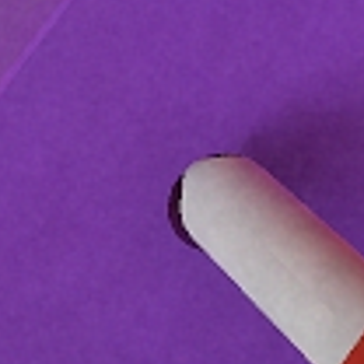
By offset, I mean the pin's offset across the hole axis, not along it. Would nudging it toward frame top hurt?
Yes
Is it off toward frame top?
Yes
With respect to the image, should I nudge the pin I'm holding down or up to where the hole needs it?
down
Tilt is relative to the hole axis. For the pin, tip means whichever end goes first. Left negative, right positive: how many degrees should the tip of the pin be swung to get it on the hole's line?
4°
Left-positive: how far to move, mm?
-2.8 mm
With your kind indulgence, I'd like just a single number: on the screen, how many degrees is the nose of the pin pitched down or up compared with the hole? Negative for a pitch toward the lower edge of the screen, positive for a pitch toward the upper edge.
-4°
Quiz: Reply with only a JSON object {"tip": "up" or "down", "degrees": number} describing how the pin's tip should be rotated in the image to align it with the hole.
{"tip": "up", "degrees": 4}
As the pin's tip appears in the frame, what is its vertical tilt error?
Tip tilted down
